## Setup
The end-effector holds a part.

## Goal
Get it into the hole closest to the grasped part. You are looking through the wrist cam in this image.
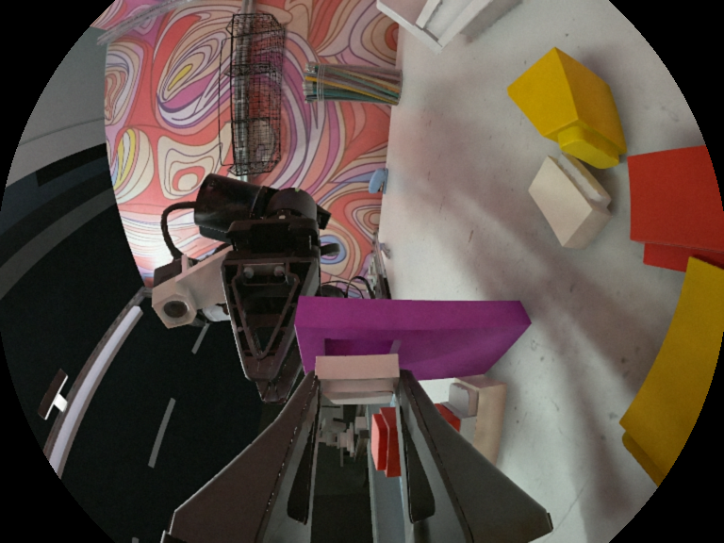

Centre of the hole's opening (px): (359, 358)
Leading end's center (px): (359, 367)
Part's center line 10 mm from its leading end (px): (359, 389)
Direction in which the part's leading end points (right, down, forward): [-0.01, -0.77, 0.64]
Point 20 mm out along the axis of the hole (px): (361, 399)
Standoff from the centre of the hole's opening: 6 mm
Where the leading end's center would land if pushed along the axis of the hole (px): (359, 355)
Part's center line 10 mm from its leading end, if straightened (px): (360, 388)
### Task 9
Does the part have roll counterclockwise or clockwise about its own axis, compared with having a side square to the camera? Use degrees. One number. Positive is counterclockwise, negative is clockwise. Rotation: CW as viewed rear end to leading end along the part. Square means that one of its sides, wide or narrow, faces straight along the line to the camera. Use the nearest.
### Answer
+4.5
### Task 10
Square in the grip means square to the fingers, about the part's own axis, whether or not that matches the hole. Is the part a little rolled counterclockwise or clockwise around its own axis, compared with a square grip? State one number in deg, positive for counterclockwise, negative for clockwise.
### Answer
+5.5
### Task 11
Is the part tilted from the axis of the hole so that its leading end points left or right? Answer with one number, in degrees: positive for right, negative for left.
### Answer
+1.4
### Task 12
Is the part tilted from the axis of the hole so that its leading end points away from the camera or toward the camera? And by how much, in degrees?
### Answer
Toward, 7.9°
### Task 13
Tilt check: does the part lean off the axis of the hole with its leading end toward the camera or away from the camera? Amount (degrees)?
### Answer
Toward, 7.9°
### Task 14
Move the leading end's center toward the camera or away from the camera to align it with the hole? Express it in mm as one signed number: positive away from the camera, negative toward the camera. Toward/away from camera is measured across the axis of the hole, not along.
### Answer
+3
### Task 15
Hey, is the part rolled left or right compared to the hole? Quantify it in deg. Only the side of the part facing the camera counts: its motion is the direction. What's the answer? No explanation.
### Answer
Left, 9.6°
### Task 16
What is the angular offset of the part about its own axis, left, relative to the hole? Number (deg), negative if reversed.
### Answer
+9.6
